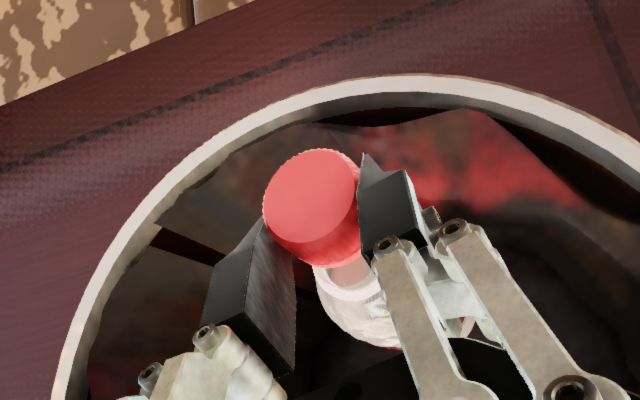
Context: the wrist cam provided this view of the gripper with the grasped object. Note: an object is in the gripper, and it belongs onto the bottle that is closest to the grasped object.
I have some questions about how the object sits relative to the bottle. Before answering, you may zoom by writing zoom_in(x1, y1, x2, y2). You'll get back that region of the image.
zoom_in(250, 110, 490, 350)
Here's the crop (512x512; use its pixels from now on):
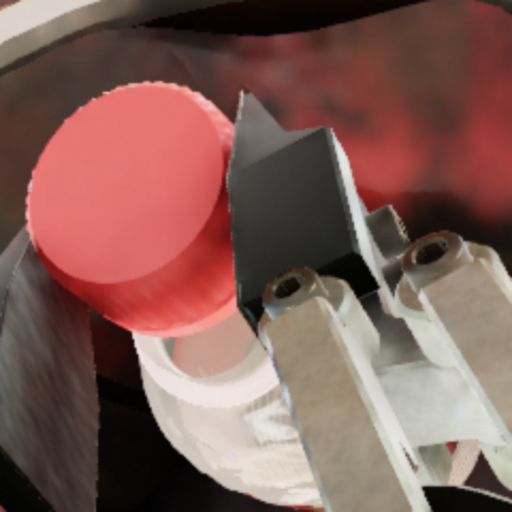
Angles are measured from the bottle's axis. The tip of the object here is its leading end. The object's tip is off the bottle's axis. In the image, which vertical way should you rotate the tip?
Up
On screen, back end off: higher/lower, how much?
Higher, 8°
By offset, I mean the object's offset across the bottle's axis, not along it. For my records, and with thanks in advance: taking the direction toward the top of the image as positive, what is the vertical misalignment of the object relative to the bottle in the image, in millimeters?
+2.0 mm
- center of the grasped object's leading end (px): (178, 231)
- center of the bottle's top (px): (217, 314)
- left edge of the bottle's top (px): (130, 320)
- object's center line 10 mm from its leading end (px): (147, 204)
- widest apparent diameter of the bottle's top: 184 px
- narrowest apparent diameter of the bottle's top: 172 px
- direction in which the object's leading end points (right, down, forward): [0.42, 0.39, 0.82]
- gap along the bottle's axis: 49.6 mm
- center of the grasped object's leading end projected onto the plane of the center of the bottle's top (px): (267, 299)
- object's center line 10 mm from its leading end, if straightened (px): (154, 213)
